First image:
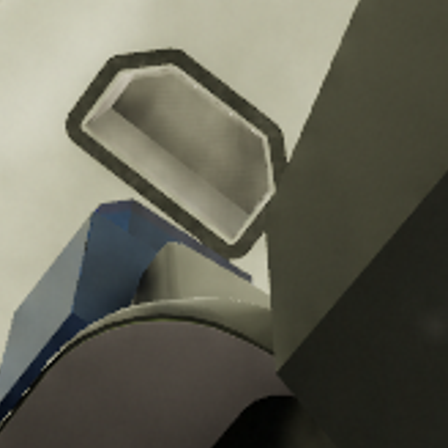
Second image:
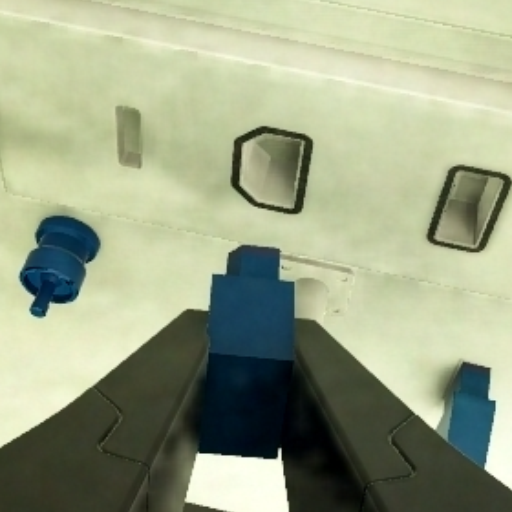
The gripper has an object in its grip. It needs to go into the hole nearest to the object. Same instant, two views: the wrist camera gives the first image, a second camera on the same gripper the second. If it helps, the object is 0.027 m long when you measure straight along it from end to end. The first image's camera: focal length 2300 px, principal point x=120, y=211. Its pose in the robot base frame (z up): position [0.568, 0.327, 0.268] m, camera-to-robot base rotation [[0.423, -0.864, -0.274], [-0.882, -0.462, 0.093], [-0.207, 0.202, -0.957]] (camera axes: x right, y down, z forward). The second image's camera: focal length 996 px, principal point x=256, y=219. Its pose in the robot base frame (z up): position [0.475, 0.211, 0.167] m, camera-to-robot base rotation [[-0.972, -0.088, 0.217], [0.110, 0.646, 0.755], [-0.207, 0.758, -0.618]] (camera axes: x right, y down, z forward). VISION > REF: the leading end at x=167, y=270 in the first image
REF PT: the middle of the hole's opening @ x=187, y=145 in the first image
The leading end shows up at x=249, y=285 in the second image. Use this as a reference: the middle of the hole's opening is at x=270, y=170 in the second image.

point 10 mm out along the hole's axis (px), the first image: x=168, y=163
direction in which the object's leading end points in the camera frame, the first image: [0.10, -0.46, 0.88]
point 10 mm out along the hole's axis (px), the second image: x=259, y=211
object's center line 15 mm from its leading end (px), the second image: x=246, y=351
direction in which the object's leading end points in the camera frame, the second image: [0.03, -0.61, 0.79]
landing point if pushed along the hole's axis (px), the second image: x=284, y=150
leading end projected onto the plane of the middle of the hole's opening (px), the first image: x=224, y=200
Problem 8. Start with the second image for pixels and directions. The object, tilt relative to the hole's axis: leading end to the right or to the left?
left
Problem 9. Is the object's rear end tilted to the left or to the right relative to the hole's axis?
right
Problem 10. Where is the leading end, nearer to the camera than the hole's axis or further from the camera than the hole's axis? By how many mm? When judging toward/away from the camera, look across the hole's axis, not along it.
6.5 mm nearer
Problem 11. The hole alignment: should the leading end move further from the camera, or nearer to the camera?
further
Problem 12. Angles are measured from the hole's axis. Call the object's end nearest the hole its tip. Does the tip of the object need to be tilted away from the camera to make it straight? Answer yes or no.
no
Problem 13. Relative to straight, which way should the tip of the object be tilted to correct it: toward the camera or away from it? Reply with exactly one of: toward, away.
toward
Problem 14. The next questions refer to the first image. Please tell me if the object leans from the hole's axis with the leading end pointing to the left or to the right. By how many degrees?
5.9° left
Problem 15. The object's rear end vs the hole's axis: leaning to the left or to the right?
right
